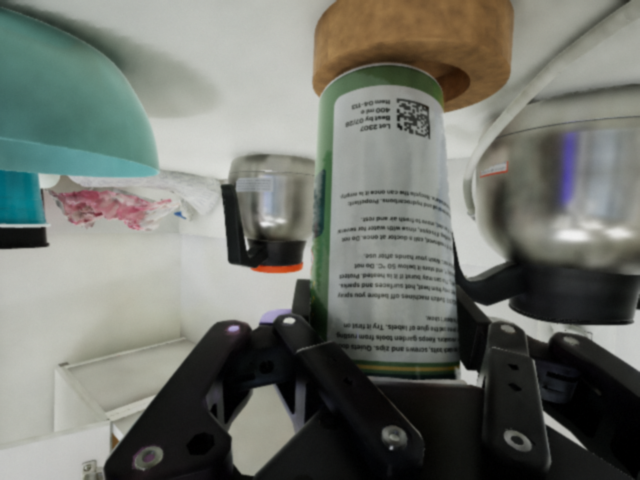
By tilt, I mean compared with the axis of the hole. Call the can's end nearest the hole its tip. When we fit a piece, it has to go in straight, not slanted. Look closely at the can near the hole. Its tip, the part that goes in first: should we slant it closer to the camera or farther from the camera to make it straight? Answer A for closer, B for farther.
A

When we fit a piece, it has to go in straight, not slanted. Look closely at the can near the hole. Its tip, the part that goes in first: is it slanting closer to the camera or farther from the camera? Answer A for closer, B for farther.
B

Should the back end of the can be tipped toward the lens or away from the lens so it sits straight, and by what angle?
Away from the lens, 17°

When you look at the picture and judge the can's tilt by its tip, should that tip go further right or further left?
The tip should go further right.

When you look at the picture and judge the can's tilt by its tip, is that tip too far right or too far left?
The tip is too far left.

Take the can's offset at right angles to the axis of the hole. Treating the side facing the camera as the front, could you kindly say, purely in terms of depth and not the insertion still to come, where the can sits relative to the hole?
In front of it

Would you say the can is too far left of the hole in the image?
Yes

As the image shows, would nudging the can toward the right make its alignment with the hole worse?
No

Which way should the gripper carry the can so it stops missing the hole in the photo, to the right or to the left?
It should carry it to the right.
